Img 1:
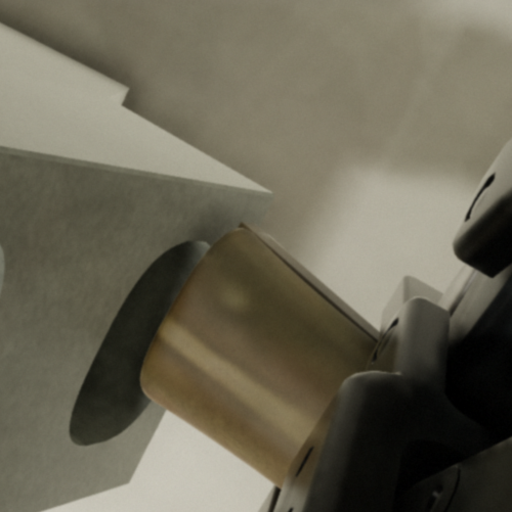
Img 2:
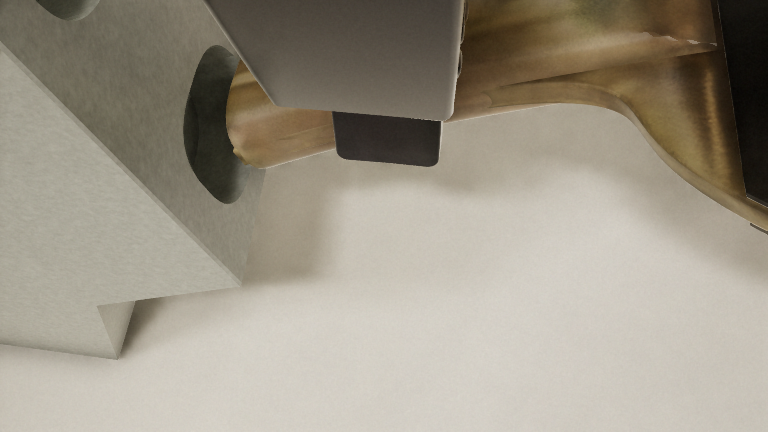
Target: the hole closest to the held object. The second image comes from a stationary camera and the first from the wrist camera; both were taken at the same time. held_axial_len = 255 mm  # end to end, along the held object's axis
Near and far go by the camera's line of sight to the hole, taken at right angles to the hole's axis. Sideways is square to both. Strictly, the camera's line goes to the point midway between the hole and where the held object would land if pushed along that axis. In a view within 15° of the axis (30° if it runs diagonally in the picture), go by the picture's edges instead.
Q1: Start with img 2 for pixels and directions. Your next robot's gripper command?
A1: Swing the held object's back end 4 degrees to the far side, pivoting on its leading end. Shift the held object 0.25 cm toward the bottom of the picture and 0.96 cm to the near side. Then push it straight in.
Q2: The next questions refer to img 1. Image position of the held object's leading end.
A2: (198, 306)
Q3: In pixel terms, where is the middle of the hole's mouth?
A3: (145, 344)
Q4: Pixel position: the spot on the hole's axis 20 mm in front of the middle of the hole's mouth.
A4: (242, 414)
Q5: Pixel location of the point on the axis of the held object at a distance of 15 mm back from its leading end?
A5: (267, 361)
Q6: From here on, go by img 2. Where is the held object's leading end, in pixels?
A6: (253, 105)
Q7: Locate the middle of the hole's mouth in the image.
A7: (224, 122)
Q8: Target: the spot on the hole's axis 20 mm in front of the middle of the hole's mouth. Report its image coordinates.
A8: (302, 105)
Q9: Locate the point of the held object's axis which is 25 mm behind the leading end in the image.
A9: (346, 85)
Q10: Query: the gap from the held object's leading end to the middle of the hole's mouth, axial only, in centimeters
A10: 0.32
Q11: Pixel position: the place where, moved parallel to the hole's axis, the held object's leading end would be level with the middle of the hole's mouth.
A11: (241, 107)
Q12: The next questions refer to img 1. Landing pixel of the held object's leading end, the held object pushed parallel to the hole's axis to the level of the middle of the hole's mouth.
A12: (183, 296)
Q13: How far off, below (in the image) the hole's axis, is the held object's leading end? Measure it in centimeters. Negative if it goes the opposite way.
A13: -0.98
